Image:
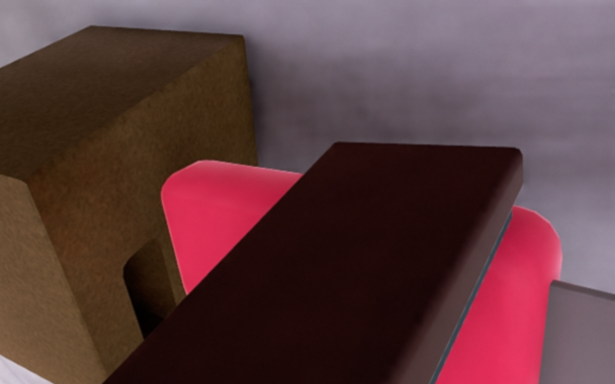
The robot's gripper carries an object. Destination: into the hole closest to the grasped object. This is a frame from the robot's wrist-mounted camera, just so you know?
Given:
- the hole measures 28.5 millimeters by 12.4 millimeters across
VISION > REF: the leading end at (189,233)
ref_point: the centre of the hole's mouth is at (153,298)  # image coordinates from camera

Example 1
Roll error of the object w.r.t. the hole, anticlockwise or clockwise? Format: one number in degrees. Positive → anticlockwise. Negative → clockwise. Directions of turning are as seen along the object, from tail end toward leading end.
-6.2
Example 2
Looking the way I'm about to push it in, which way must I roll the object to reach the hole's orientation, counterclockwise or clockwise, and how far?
Counterclockwise, 6.2°.
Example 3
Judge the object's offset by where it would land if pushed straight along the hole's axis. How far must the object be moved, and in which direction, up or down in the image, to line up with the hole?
15 mm down
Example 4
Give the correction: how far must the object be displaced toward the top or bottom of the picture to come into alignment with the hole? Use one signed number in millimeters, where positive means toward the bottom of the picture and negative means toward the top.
+15 mm
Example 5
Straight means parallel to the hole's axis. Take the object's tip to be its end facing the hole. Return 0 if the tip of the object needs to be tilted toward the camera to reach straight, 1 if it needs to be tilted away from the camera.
0
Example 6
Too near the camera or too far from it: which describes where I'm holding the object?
Too near the camera.
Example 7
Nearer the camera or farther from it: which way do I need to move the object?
Farther from it.
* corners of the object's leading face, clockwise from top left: (152,182), (195,160), (220,275), (183,302)
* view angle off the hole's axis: 55.3°
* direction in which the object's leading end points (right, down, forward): [-0.71, -0.21, 0.67]
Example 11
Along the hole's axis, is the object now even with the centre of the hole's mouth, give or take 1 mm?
no
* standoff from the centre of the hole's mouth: 16 mm
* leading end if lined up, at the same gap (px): (214,321)
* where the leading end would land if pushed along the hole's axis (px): (121,213)
